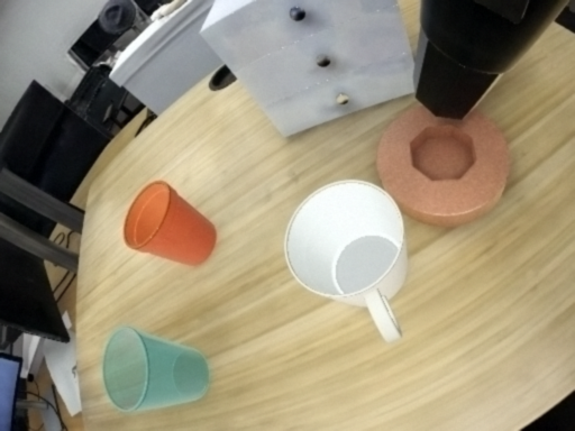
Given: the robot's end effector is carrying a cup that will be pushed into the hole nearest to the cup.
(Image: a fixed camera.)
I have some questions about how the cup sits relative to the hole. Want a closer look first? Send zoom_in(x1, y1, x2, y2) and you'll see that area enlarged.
zoom_in(230, 0, 540, 310)
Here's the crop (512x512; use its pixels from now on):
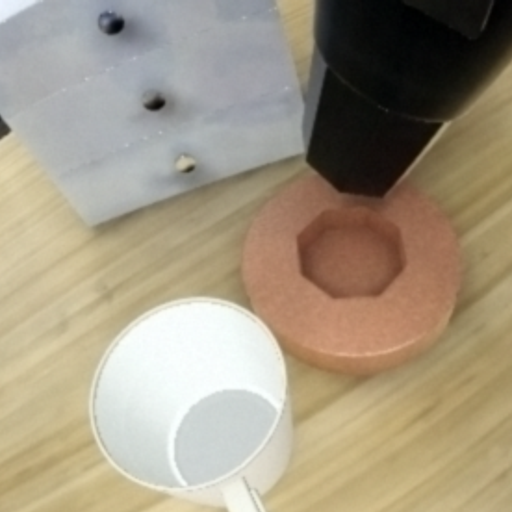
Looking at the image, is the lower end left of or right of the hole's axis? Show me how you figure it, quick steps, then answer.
Lower end at (354, 150), hole at (350, 249)
Gap along the axis ≈ 44.5 mm
Pushed straight in, it lands at (359, 213)
Its miss has a component of 11.1 px right
Scale that way ≈ 1.86 px/mm
Offset = 11.1 / 1.86 = 6.0 mm
Answer: right
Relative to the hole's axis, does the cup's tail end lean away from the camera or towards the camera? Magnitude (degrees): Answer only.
towards, 11 degrees
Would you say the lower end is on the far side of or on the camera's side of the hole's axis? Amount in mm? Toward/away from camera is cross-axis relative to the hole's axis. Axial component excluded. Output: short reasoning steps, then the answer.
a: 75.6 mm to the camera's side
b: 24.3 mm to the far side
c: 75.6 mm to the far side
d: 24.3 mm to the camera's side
Lower end at (354, 150), hole at (350, 249)
Gap along the axis ≈ 44.5 mm
Pushed straight in, it lands at (359, 213)
Its miss has a component of 36.4 px away from the camera
Scale that way ≈ 1.5 px/mm
Offset = 36.4 / 1.5 = 24.3 mm
Answer: b
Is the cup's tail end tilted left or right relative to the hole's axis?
right
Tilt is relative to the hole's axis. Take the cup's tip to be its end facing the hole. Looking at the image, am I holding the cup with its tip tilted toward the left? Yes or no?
Yes
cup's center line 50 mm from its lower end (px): (387, 77)
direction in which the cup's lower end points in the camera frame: [0.17, 0.21, 0.96]
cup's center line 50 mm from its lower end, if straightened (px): (340, 60)
